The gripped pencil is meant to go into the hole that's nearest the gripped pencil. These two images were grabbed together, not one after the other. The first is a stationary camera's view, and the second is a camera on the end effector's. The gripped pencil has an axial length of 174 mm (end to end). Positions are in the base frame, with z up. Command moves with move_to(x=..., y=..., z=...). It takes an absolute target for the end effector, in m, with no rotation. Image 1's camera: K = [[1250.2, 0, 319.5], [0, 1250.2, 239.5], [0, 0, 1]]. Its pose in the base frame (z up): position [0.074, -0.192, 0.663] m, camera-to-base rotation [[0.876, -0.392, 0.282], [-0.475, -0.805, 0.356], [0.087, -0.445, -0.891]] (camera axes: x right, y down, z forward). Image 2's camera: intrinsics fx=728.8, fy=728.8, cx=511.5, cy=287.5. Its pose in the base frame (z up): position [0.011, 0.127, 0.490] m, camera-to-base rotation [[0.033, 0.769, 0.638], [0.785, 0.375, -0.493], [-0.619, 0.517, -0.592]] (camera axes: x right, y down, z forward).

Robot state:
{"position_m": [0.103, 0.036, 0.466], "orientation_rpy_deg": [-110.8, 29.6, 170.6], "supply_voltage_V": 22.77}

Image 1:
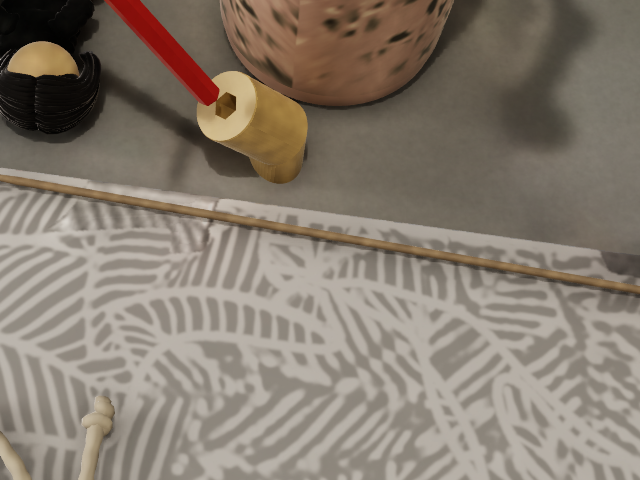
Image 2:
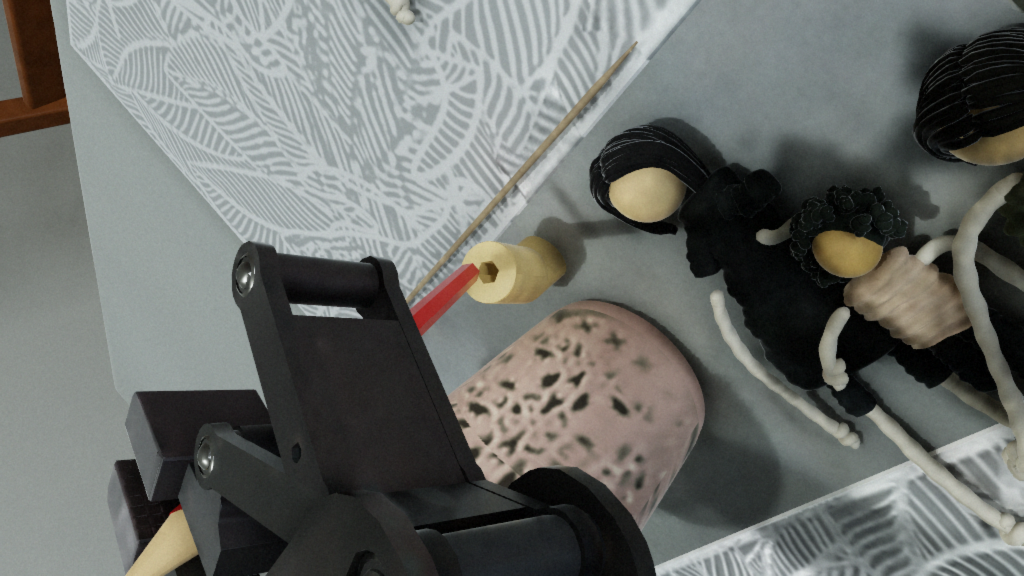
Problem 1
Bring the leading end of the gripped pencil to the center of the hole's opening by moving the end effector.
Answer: move_to(x=0.108, y=0.036, z=0.457)
